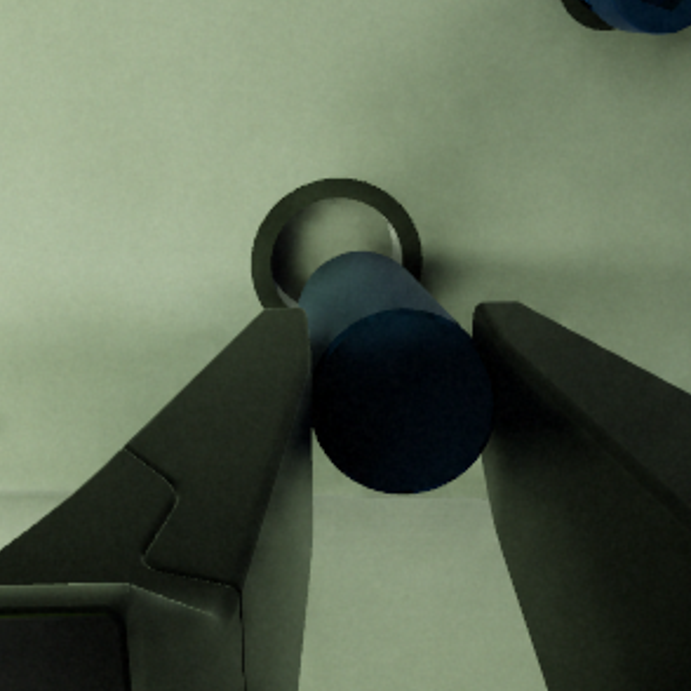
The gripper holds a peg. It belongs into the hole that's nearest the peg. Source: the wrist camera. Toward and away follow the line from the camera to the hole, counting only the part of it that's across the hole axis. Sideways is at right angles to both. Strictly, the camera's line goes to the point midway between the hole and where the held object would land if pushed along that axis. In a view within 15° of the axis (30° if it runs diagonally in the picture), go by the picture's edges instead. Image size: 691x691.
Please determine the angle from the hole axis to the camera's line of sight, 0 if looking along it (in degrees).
15

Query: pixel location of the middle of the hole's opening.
(336, 263)

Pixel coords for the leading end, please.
(360, 313)

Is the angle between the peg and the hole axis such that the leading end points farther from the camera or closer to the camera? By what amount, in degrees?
8 deg farther

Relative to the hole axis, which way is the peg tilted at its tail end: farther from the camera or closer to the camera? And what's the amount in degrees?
8 deg closer

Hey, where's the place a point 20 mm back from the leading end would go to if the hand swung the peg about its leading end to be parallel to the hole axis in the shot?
(386, 362)

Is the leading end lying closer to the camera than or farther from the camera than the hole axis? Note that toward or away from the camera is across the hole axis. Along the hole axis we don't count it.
farther

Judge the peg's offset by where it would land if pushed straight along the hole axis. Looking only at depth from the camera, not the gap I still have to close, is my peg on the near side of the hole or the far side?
It's on the far side.

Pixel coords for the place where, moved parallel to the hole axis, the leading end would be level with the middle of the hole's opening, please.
(357, 307)

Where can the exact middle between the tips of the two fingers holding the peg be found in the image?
(372, 357)

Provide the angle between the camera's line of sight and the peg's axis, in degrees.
10

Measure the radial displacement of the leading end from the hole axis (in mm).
6.6
